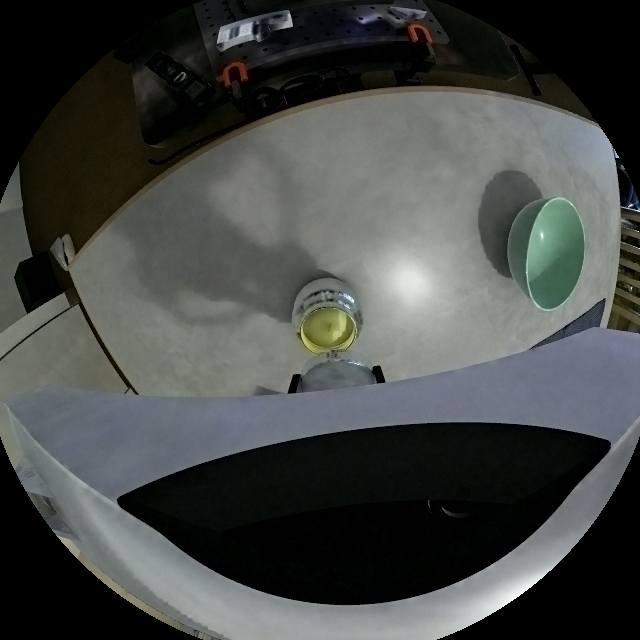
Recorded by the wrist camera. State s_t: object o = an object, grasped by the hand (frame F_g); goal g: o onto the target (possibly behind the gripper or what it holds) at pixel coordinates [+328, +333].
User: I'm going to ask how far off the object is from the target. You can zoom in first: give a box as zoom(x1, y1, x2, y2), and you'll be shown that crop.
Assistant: zoom(240, 260, 420, 440)
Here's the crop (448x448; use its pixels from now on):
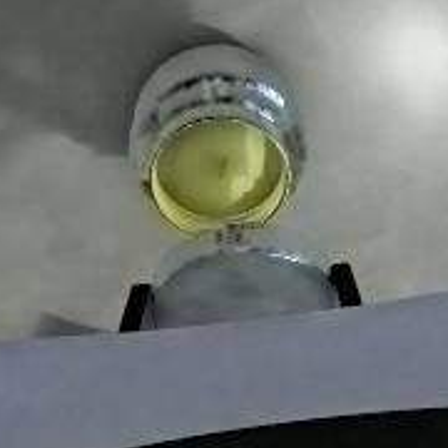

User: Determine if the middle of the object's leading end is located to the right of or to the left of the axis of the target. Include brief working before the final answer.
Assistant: Leading end at (243, 285), target at (220, 182)
Gap along the axis ≈ 47.7 mm
Pushed straight on, it lands at (237, 212)
Its miss has a component of 15.4 px to the right
Scale that way ≈ 2.42 px/mm
Offset = 15.4 / 2.42 = 6.4 mm
Answer: right

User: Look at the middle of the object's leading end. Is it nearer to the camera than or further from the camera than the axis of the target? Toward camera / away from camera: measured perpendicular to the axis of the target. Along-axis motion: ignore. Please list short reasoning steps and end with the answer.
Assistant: Leading end at (243, 285), target at (220, 182)
Gap along the axis ≈ 47.7 mm
Pushed straight on, it lands at (237, 212)
Its miss has a component of 31.9 px further from the camera
Scale that way ≈ 2.07 px/mm
Offset = 31.9 / 2.07 = 15.4 mm
Answer: further

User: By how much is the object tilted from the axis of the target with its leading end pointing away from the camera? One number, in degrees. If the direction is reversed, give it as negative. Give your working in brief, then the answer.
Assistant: If it were straight, the object would be seen about 40° from end-on
It's seen about 51° from end-on
Its rear end leans 51 - 40 = 11° further from the camera, so its leading end points nearer to the camera
Answer: -11

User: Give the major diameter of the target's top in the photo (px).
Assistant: 140 px

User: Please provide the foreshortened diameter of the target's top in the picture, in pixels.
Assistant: 122 px

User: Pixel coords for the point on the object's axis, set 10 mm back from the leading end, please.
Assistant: (244, 308)

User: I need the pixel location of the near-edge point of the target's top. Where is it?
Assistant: (215, 116)

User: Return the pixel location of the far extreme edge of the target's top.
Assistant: (224, 240)

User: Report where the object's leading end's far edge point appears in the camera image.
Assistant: (245, 335)

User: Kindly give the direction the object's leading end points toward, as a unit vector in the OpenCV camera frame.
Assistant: [0.01, -0.61, 0.79]

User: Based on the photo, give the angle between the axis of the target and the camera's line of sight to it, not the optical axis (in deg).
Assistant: 29 degrees

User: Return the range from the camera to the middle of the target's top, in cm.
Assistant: 23.8 cm

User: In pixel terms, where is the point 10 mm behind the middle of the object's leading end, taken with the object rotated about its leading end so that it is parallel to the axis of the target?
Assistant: (244, 304)
